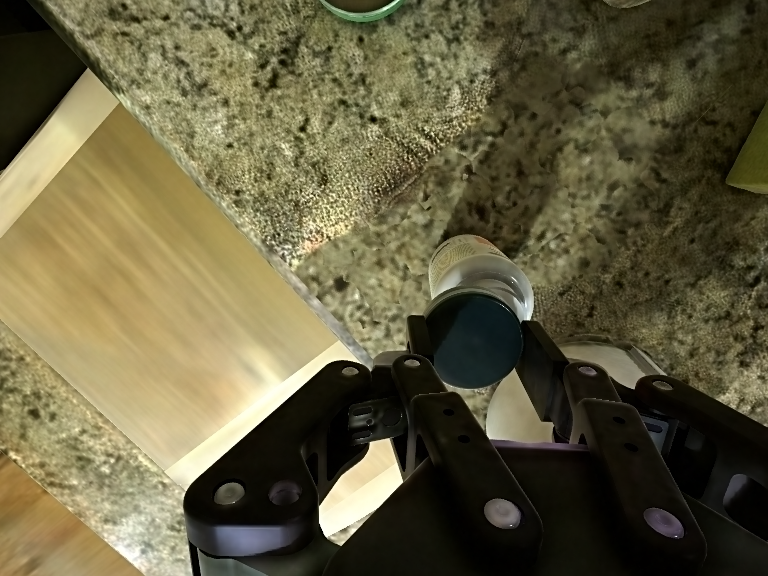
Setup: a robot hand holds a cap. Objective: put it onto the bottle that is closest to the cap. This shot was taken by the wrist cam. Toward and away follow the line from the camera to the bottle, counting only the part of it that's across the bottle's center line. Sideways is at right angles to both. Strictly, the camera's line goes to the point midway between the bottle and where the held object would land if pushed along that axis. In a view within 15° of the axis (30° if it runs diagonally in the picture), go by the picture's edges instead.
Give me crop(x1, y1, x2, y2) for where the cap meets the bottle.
crop(360, 220, 590, 450)
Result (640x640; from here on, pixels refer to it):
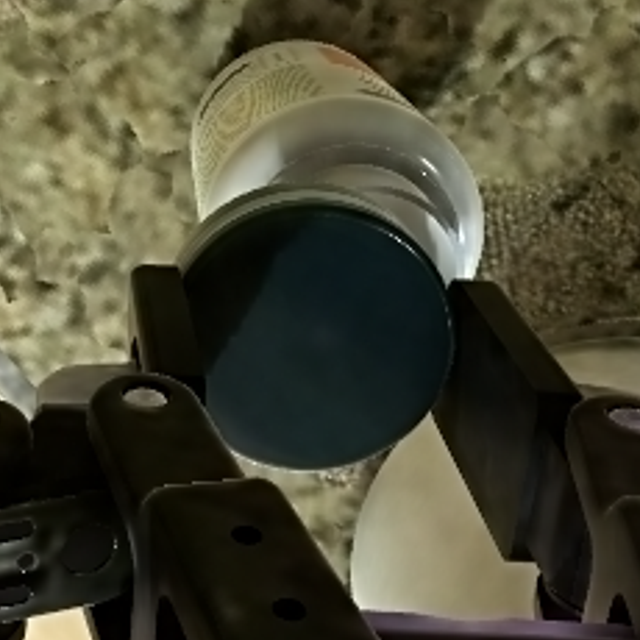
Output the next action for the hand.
Move the cap 12 mm right and 7 mm away from the camera. Then slide it straight on.
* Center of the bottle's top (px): [366, 278]
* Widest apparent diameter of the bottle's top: 198 px
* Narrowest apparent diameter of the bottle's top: 180 px
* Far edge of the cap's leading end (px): [347, 423]
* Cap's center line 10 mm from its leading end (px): [307, 336]
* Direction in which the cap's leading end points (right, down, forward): [0.05, -0.27, 0.96]
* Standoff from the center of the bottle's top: 18 mm
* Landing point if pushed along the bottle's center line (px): [283, 270]
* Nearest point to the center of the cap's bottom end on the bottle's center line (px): [388, 320]
